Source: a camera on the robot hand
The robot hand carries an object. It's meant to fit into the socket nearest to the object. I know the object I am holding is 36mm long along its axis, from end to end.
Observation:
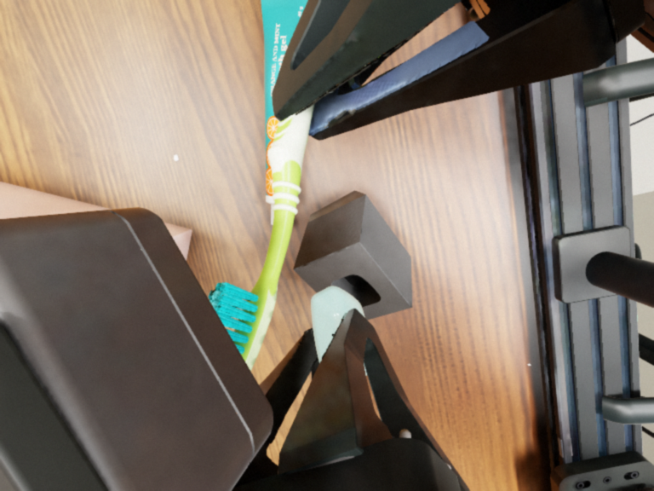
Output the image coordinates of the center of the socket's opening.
(355, 292)

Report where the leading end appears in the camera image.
(334, 297)

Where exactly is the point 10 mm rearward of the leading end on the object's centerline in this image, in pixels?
(337, 316)

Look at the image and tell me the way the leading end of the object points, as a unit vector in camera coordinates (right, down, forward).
[-0.12, -0.71, 0.69]

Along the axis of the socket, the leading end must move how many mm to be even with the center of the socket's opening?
12 mm

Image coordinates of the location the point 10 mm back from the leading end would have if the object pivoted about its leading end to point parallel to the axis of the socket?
(331, 315)

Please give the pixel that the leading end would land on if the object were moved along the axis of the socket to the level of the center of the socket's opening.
(337, 278)

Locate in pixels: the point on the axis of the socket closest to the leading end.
(352, 311)

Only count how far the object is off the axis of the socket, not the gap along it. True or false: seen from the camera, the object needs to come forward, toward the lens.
False

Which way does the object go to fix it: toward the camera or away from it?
Away from the camera, 8 mm.

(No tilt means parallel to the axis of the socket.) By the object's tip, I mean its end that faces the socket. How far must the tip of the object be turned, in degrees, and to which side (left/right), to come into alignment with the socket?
16 degrees, right

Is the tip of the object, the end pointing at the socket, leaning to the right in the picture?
No
